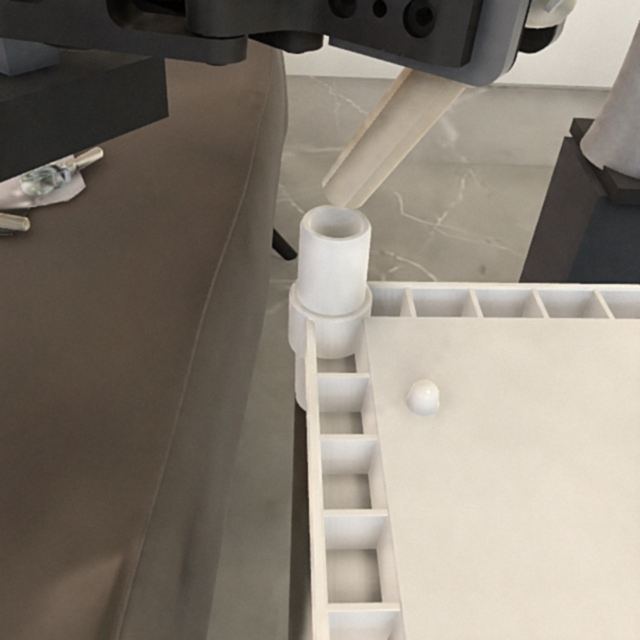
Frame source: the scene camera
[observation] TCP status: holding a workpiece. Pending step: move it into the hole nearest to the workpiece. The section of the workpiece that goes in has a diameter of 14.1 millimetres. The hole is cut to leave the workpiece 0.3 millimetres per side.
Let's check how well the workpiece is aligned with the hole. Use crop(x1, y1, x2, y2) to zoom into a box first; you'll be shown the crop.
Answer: crop(190, 0, 460, 270)
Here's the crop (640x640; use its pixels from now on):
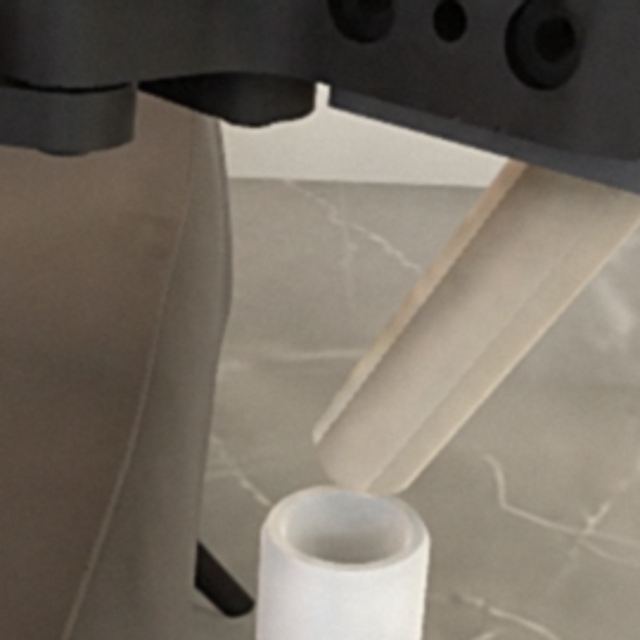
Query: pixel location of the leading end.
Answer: [353, 460]
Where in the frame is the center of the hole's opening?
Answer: [346, 526]
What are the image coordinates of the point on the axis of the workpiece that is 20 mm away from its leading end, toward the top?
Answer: [442, 342]
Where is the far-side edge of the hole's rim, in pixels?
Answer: [348, 492]
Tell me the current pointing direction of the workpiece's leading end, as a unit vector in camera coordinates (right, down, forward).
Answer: [-0.45, 0.46, 0.76]
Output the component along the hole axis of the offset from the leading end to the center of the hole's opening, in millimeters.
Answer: 9.2
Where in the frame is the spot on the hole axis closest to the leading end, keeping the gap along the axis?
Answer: [351, 458]
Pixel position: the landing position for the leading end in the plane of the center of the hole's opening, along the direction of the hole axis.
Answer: [348, 528]
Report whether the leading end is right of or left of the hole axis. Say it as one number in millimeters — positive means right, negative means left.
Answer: +0.3
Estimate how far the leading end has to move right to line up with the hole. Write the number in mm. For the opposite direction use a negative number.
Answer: -0.3
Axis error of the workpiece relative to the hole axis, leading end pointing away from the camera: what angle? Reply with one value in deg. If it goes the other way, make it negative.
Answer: +15.6
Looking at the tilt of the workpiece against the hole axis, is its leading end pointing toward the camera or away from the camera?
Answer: Away
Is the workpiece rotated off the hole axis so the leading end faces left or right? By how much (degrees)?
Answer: 25.0° left
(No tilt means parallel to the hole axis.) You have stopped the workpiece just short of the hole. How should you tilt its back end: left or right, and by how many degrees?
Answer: Left, 25.0°
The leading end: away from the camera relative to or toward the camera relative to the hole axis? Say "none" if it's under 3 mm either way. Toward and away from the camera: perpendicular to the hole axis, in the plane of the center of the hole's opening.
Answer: none
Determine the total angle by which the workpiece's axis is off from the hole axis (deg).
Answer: 29.2
